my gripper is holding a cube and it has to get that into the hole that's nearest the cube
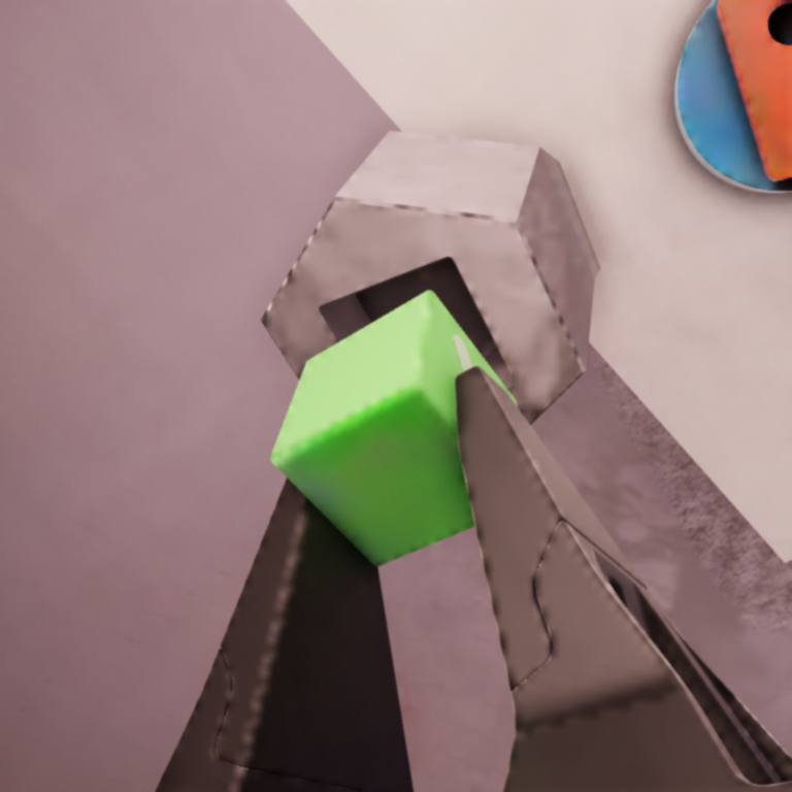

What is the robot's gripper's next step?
Swing the cube's tail end 7° left, pivoting on its leading end. Turn it 8° clockwise, as seen from its tail end. Shift the cube 1.7 mm left and 4.0 mm to the far side. Then push it straight in.
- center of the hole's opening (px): (416, 346)
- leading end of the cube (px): (411, 381)
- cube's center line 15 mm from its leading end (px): (402, 434)
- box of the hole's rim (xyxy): [316, 254, 516, 423]
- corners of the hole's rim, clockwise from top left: (316, 307), (451, 254), (516, 385), (386, 423)
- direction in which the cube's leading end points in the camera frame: [0.12, -0.58, 0.80]
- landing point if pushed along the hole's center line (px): (431, 333)
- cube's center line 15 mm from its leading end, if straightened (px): (390, 432)
